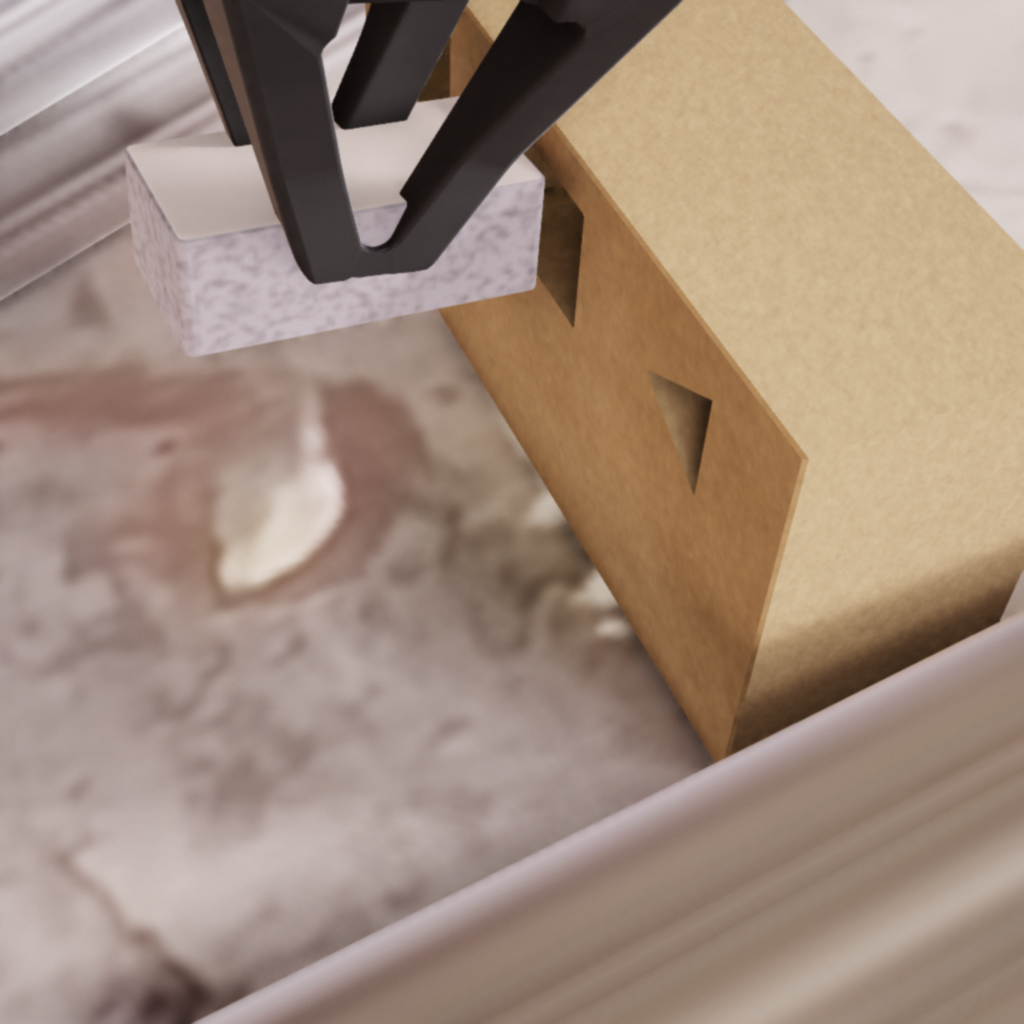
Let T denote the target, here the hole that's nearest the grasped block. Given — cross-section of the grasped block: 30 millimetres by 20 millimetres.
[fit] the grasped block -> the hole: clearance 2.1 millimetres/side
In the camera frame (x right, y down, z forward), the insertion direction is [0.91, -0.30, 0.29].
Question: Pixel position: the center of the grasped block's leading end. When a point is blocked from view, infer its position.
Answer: [503, 190]
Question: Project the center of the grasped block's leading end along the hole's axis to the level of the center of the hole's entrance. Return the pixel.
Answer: [533, 182]
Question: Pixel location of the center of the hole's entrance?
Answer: [533, 209]
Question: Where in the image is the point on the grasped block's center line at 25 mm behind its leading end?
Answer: [359, 215]
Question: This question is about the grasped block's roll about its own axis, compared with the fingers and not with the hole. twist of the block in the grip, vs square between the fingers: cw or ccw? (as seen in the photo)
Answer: ccw
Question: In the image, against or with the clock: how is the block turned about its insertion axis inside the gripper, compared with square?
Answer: against the clock
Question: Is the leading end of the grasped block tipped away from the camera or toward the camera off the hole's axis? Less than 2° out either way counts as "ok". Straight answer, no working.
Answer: away
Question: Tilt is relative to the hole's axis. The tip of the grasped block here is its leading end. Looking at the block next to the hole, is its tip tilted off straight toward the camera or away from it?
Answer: Its tip is tilted off away from the camera.
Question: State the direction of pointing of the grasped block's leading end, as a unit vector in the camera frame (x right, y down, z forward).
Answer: [0.90, -0.23, 0.36]
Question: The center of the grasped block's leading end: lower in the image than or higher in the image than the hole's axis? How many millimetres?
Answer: 4 mm higher
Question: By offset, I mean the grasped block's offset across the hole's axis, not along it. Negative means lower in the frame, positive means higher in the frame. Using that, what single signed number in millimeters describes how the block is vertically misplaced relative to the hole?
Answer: +4 mm
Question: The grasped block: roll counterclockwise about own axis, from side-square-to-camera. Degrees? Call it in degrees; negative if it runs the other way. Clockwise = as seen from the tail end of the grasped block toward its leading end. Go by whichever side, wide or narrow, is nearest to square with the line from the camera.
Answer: -32
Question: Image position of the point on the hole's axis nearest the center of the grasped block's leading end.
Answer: [503, 217]
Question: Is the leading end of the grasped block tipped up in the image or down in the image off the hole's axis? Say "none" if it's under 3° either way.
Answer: down
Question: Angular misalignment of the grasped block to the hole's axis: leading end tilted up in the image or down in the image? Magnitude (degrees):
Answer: 5° down
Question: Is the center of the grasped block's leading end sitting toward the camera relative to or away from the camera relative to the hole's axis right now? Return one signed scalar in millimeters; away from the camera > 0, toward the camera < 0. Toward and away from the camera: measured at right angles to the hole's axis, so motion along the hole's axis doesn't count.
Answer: -3
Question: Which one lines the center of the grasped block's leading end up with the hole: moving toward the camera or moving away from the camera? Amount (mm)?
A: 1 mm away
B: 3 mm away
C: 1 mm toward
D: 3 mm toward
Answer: B
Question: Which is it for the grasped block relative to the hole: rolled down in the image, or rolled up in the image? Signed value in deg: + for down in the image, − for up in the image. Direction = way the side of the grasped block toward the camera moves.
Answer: -8
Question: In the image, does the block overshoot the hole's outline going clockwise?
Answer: No.
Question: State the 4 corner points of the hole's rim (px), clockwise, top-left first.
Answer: [493, 90], [584, 215], [573, 328], [489, 204]
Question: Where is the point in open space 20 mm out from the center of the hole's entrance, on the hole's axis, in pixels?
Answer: [422, 239]
